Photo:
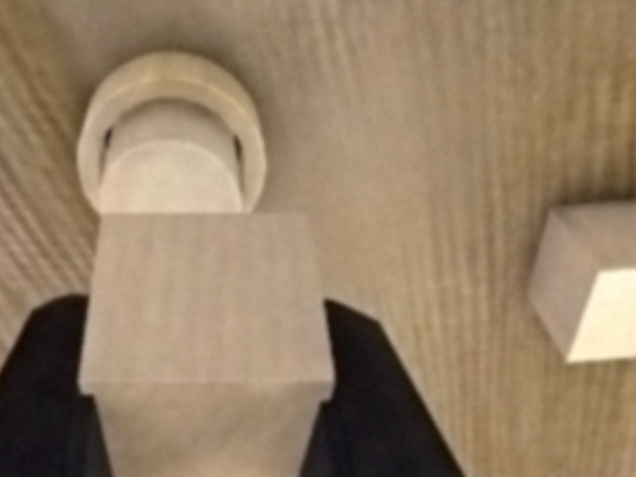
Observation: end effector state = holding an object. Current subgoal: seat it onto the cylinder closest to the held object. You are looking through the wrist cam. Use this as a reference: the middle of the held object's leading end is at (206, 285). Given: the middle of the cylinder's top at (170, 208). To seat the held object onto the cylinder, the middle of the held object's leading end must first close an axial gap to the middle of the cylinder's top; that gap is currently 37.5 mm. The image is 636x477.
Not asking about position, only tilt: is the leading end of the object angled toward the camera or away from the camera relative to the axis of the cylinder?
Toward

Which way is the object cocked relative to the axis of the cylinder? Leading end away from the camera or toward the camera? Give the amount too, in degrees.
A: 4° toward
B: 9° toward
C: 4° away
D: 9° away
B

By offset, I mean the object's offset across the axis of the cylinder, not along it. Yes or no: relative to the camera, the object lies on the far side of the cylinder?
No

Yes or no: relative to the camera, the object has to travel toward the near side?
No

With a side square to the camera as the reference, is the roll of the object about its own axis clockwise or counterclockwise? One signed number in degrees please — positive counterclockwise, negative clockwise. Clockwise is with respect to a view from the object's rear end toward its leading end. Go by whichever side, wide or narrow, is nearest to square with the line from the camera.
0
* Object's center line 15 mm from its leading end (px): (207, 360)
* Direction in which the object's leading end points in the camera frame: [-0.02, -0.79, 0.61]
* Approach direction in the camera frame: [-0.04, -0.68, 0.73]
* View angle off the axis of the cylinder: 30°
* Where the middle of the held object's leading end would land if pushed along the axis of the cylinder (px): (204, 171)
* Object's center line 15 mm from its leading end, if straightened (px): (208, 349)
